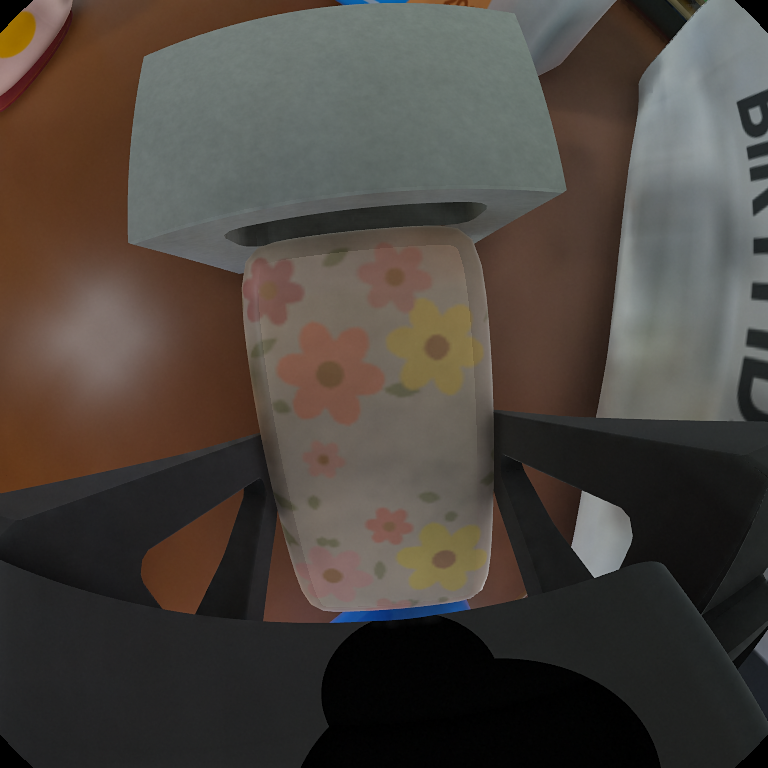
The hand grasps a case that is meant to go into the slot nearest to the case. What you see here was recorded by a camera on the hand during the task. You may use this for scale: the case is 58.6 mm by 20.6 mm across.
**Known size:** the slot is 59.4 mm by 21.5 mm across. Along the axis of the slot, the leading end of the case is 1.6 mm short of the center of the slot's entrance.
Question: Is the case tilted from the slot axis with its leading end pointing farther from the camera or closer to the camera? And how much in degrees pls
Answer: 1° farther
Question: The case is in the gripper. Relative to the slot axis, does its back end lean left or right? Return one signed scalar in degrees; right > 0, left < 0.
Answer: -1
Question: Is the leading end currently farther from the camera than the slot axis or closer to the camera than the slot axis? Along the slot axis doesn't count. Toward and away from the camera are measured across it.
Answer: Farther
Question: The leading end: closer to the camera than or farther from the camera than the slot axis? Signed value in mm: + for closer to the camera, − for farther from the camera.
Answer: -6.0
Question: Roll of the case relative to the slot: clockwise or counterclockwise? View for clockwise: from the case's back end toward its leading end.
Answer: Counterclockwise
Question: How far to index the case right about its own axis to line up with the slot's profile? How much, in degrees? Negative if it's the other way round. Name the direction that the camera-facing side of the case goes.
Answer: 2
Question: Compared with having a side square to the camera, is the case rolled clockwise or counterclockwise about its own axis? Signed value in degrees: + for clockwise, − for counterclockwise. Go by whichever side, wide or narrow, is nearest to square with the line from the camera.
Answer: -2
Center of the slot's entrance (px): [356, 221]
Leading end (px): [356, 234]
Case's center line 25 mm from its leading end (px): [366, 333]
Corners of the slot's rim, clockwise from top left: [215, 233], [495, 201], [467, 224], [246, 249]
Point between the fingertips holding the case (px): [379, 443]
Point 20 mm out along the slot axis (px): [365, 306]
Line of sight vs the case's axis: 77°
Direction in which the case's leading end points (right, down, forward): [-0.10, -0.98, -0.19]
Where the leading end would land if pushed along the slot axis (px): [355, 227]
